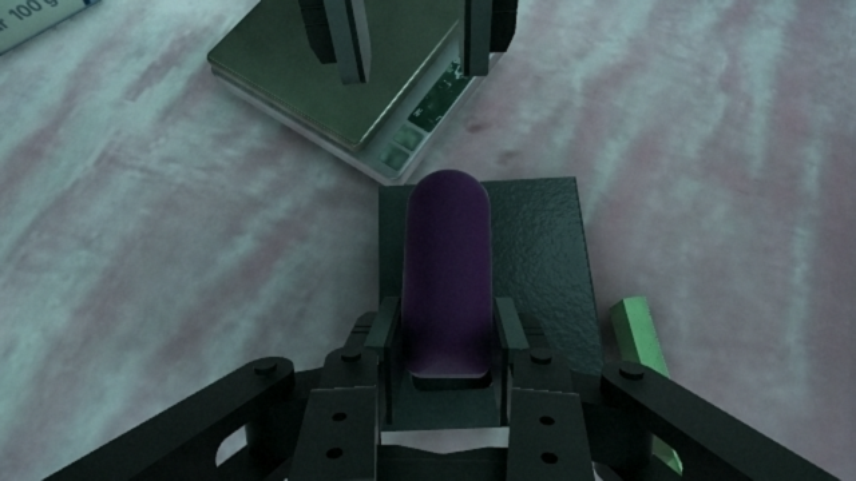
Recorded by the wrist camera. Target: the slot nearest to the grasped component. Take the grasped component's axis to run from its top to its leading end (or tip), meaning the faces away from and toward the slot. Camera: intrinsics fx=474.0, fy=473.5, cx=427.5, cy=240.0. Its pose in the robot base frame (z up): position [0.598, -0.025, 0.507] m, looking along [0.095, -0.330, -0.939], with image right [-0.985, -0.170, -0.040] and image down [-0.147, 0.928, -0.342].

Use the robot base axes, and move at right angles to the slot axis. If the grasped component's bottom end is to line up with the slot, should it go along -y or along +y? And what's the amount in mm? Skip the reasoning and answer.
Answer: 1.8 mm +y

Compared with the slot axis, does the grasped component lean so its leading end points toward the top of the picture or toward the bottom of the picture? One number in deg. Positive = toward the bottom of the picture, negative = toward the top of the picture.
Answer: 0

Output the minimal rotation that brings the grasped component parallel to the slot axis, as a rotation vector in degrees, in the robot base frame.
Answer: [0, -1, 0]

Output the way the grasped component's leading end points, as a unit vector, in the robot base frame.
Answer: [-0.01, 0.01, -1.00]

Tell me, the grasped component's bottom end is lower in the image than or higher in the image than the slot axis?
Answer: Higher

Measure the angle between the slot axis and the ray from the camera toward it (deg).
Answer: 13

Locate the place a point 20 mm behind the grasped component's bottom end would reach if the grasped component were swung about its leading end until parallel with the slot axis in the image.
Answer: [448, 270]

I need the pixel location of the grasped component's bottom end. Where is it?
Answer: [448, 285]

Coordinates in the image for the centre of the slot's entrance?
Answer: [448, 297]

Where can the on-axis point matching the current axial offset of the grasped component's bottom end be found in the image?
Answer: [448, 290]

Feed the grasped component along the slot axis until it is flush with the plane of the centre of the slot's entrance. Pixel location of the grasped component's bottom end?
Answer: [448, 292]

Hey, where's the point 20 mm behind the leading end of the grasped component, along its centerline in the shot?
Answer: [447, 269]

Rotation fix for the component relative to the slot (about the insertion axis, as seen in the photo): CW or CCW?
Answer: CCW

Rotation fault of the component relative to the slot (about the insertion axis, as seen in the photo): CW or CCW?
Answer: CW

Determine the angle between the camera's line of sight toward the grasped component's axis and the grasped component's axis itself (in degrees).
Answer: 15
